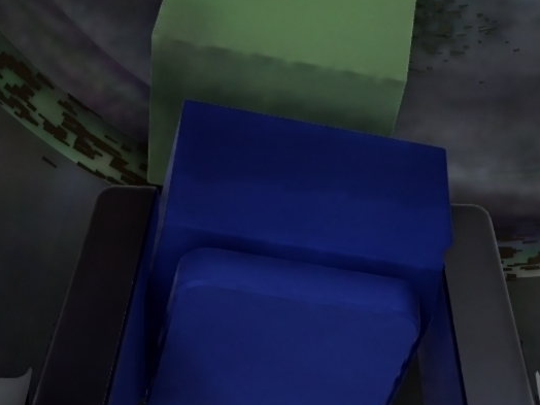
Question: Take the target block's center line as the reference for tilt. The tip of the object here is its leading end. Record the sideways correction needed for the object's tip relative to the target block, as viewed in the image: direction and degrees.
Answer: Right, 4.9°
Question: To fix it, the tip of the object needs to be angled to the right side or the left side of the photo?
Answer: It needs to be angled to the right side.
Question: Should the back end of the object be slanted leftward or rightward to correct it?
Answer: It should be slanted leftward.
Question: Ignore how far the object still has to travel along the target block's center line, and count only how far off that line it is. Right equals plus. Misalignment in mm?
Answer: 4.4 mm
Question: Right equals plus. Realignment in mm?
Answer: -4.4 mm
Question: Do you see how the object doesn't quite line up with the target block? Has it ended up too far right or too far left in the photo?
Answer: It's ended up too far right.
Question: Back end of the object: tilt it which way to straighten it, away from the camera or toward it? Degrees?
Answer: Away from the camera, 7.6°
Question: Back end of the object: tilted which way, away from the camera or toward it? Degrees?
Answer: Toward the camera, 7.6°
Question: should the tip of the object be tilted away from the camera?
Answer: no
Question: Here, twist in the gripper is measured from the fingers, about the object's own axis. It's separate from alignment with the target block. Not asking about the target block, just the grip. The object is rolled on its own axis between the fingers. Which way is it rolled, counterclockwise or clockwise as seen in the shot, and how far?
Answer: Clockwise, 9.6°
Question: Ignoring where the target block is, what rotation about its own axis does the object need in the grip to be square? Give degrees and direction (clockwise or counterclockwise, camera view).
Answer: 9.6° counterclockwise
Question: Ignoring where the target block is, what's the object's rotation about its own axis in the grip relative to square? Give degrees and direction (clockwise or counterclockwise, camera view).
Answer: 9.6° clockwise
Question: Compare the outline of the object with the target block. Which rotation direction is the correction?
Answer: Counterclockwise
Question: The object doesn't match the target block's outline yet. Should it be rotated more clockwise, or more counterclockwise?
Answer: It should be rotated more counterclockwise.
